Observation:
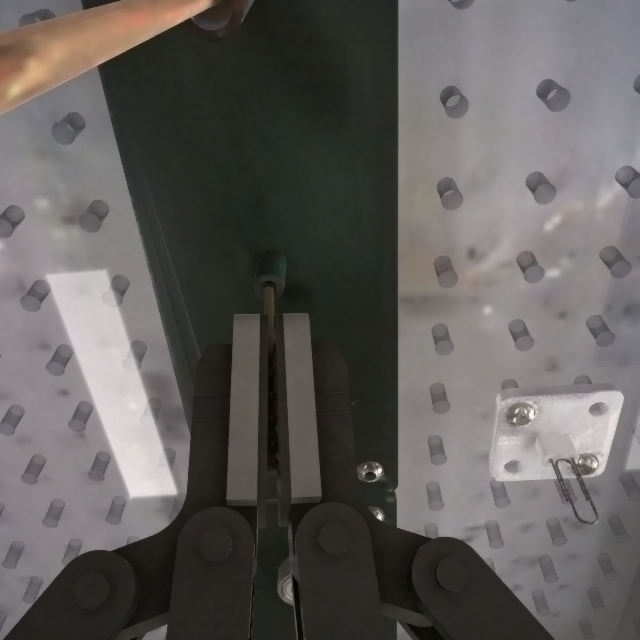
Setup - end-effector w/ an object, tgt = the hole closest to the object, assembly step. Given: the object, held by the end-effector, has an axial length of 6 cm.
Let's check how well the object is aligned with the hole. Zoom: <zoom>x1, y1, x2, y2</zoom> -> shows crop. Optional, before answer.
<zoom>200, 240, 310, 350</zoom>
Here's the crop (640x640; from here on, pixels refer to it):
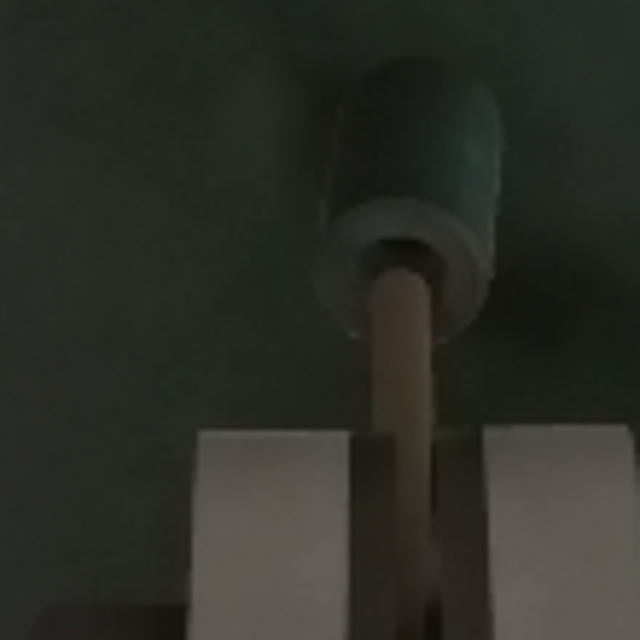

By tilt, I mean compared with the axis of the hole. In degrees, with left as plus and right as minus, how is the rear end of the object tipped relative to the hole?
-5°

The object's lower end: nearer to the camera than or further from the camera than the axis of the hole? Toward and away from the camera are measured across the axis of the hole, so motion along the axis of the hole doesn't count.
Nearer

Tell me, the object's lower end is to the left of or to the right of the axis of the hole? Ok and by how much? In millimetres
0 mm
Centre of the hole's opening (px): [400, 279]
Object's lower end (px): [399, 290]
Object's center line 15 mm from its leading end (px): [404, 484]
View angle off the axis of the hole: 31°
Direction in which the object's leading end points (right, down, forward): [-0.08, -0.57, 0.82]
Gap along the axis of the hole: 4 mm
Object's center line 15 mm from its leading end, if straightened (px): [374, 482]
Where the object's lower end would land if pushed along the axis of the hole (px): [404, 249]
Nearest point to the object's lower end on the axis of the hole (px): [394, 320]
